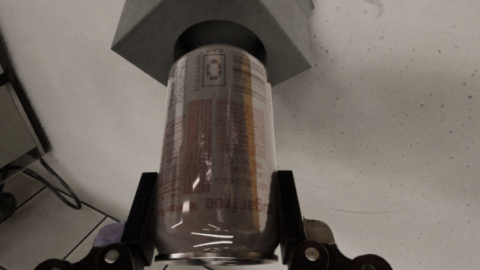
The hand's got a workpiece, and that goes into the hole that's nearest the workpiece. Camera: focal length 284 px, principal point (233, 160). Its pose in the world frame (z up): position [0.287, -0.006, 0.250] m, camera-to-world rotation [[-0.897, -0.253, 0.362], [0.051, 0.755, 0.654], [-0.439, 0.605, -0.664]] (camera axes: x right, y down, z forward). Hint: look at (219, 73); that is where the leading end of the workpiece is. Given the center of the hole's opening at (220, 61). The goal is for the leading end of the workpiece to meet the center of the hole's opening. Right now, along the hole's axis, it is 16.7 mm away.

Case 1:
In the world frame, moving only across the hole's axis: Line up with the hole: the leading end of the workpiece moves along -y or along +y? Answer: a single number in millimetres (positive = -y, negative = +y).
-6.2
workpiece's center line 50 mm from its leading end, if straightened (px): (215, 147)

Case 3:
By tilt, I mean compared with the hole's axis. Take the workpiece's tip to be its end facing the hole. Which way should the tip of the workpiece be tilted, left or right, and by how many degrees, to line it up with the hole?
Right, 2 degrees

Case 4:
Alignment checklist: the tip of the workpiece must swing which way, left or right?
right
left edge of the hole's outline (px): (173, 57)

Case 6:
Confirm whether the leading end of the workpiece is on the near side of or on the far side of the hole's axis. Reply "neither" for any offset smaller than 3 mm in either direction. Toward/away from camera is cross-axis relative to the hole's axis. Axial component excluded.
near side

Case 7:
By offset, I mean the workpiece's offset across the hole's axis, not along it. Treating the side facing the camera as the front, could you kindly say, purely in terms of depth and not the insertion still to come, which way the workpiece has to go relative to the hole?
Toward the back

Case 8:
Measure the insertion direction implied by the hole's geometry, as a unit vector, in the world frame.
[0.37, -0.37, -0.85]
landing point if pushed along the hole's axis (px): (221, 52)
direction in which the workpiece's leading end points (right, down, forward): [-0.01, -0.92, 0.39]
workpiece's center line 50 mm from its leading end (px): (218, 150)

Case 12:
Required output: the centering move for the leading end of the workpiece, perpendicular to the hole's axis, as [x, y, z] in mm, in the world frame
[2.2, 6.2, -1.7]

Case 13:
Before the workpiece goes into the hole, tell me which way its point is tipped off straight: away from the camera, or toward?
Toward

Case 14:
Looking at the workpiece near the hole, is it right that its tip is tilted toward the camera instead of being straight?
Yes
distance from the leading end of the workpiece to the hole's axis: 6.8 mm
